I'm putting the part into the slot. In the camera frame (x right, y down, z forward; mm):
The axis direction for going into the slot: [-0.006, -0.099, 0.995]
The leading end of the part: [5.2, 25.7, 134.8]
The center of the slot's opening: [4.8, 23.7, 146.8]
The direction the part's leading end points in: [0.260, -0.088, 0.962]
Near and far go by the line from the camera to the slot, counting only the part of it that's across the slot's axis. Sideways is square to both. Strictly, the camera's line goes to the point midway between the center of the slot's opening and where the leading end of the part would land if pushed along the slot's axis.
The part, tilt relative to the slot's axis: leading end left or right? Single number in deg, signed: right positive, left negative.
15.1
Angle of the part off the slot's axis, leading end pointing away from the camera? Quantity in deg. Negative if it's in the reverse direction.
2.8
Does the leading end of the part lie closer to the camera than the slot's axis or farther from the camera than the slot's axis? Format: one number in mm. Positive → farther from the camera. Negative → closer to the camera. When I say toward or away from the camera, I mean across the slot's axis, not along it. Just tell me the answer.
0.8
